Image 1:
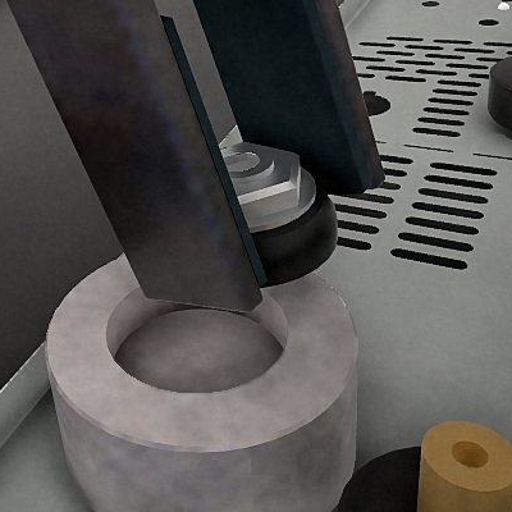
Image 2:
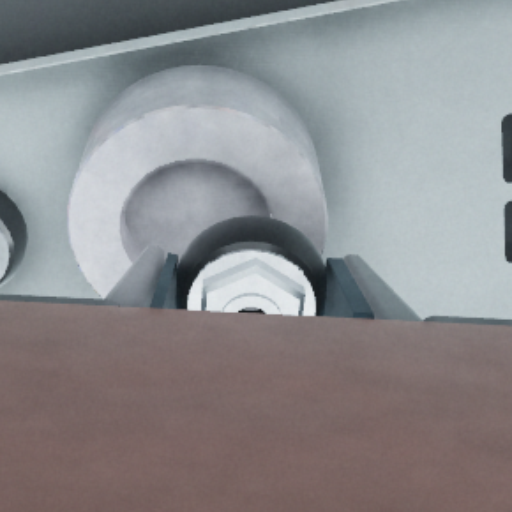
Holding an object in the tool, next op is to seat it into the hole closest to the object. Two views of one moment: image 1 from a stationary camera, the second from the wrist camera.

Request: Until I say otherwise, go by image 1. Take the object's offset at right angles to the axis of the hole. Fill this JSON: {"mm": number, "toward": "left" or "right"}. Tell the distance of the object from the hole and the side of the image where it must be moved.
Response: {"mm": 10.3, "toward": "left"}
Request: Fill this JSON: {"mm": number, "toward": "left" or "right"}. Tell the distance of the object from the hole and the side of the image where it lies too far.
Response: {"mm": 10.3, "toward": "right"}
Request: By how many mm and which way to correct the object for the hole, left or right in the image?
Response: 10.3 mm left
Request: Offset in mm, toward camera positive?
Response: -6.4 mm
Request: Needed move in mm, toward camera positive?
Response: 6.4 mm
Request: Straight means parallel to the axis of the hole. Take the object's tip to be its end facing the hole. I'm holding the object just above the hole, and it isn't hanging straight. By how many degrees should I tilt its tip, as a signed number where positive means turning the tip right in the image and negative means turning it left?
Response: -3°
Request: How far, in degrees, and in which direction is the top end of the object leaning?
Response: 3° to the left
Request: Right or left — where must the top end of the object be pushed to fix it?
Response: It must be pushed to the right.
